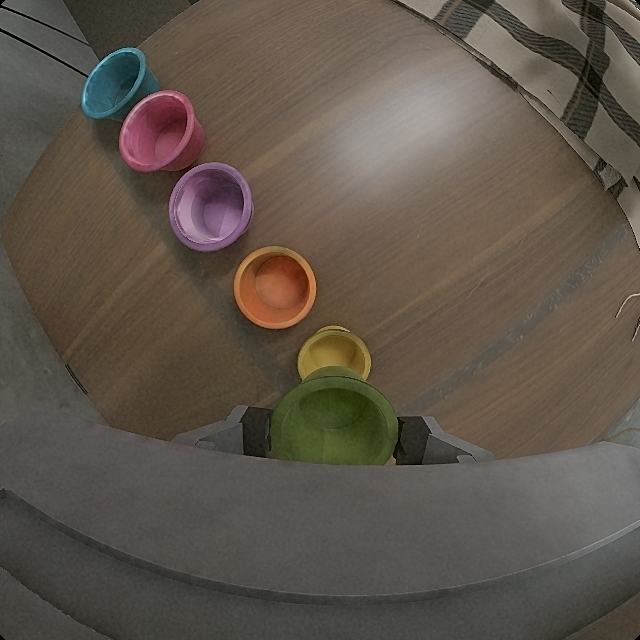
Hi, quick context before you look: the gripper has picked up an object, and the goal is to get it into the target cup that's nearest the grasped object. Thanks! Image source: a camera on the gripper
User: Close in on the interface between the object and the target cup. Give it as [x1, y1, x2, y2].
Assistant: [190, 240, 430, 480]
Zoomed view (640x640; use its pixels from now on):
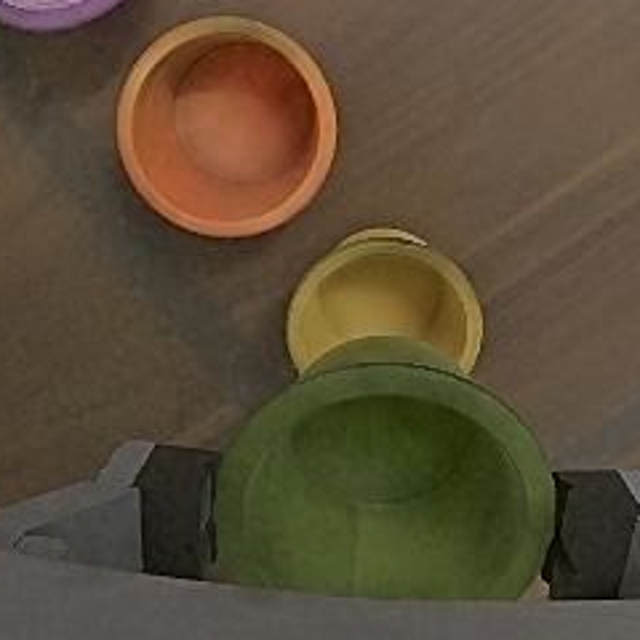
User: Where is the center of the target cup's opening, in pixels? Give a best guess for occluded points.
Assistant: [384, 334]
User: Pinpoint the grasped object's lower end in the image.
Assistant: [384, 426]
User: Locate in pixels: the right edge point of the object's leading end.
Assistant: [482, 421]
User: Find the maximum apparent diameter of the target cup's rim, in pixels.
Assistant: 165 px
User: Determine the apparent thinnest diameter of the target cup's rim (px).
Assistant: 151 px
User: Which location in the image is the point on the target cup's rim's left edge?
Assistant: [301, 337]
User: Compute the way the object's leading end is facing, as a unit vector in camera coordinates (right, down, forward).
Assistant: [0.04, -0.15, 0.99]
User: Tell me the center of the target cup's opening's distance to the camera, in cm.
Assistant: 23.4 cm
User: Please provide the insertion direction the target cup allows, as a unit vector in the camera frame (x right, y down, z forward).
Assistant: [0.03, -0.24, 0.97]
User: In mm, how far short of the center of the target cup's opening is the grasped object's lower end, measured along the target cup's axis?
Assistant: 80.5 mm
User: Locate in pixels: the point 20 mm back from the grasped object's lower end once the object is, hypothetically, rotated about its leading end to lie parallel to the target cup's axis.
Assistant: [386, 484]
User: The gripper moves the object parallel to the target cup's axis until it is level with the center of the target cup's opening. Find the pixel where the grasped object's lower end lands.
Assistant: [379, 285]
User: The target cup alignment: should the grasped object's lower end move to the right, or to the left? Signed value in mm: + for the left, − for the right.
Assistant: -0.7
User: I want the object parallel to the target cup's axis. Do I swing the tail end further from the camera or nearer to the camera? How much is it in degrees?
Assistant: further, 5°
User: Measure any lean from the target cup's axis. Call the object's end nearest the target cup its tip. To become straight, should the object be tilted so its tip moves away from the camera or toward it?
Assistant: It should be tilted so its tip moves toward the camera.
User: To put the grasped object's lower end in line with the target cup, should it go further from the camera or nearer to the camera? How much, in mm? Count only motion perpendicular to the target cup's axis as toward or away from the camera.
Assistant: further, 14.8 mm
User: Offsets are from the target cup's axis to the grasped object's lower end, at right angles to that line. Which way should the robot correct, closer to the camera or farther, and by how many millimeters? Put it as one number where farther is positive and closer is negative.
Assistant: +14.8 mm
